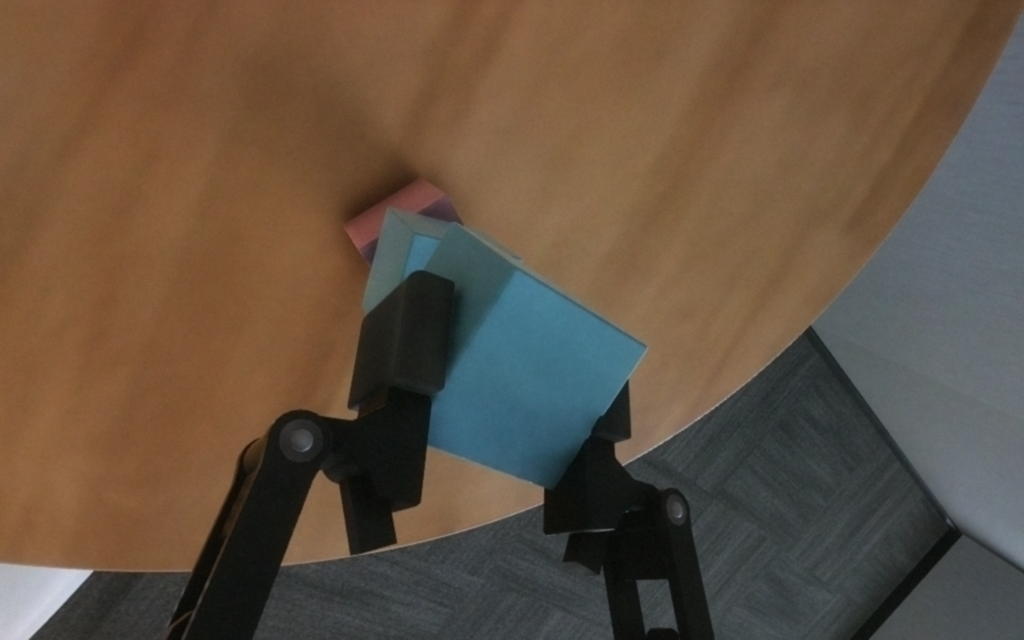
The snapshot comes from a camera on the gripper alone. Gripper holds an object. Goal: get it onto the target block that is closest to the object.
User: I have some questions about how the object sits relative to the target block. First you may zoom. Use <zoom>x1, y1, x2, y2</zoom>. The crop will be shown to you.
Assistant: <zoom>270, 80, 680, 490</zoom>
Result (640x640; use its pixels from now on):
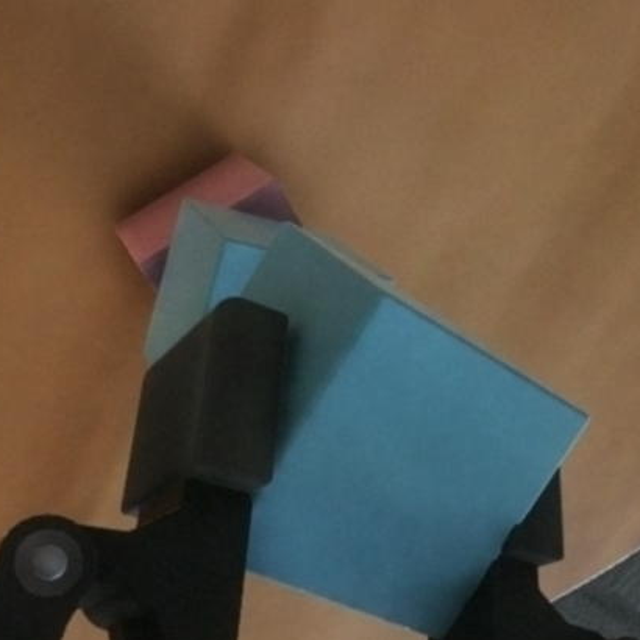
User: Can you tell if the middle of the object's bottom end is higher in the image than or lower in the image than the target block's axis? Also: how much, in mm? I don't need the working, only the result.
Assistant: Higher, 7.9 mm
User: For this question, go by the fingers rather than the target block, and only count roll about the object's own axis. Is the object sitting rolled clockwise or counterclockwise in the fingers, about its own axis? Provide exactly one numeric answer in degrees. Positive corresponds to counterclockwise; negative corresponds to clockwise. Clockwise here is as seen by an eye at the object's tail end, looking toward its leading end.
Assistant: -8
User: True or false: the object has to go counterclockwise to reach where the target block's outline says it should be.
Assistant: True.
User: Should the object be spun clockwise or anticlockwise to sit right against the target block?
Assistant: anticlockwise
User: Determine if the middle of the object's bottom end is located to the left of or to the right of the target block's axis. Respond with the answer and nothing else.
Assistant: Left
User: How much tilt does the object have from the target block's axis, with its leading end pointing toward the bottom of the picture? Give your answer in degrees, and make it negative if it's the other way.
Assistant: 1
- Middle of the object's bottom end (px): (317, 376)
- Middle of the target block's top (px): (287, 347)
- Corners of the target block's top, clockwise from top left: (223, 236), (397, 278), (342, 442), (173, 419)
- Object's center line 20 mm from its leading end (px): (377, 442)
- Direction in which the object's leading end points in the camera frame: [-0.38, -0.36, 0.85]
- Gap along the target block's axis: 29.5 mm
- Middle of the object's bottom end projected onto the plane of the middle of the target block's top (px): (254, 305)
